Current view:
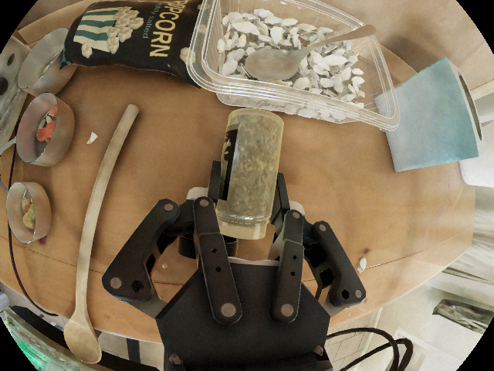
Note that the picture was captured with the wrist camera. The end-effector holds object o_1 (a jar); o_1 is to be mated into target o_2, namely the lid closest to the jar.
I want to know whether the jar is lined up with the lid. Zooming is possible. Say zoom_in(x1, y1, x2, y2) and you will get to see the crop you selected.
zoom_in(150, 70, 380, 300)
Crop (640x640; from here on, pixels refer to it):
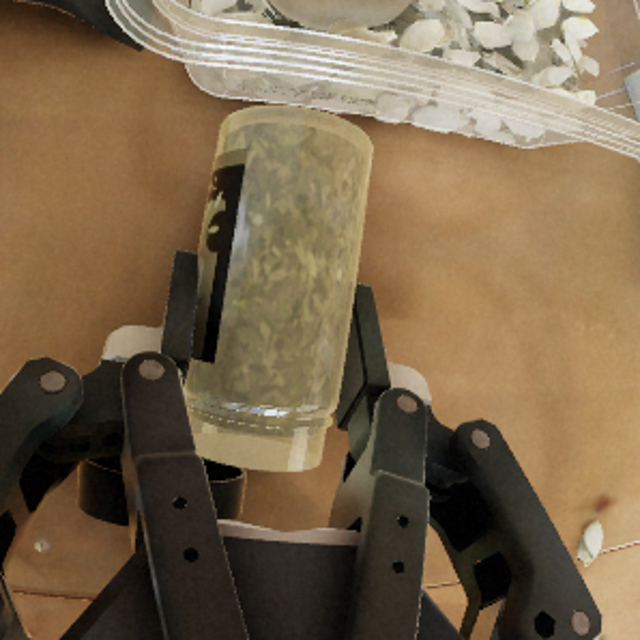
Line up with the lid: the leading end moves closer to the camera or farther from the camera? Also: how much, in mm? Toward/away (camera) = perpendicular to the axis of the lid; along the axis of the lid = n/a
Can't tell exactly from this view: probably between 7.0 mm closer and 5.0 mm farther. I'd look again from closer, or from another side.
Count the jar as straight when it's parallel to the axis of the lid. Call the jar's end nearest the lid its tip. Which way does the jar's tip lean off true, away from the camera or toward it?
Away
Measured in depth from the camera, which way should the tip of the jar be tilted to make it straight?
Toward the camera
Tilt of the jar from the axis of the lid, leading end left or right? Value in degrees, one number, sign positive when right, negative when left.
-1.4
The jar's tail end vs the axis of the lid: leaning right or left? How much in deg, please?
1.4° right
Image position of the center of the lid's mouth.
[163, 462]
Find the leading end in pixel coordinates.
[249, 450]
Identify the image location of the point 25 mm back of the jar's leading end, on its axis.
[263, 357]
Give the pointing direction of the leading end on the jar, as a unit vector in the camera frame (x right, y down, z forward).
[-0.15, 0.99, -0.02]
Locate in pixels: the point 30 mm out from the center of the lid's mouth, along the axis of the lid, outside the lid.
[176, 349]
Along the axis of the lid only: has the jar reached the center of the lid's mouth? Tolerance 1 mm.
No
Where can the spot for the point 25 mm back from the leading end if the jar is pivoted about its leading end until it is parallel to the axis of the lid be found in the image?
[261, 356]
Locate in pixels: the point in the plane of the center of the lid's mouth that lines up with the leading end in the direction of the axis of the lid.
[247, 471]
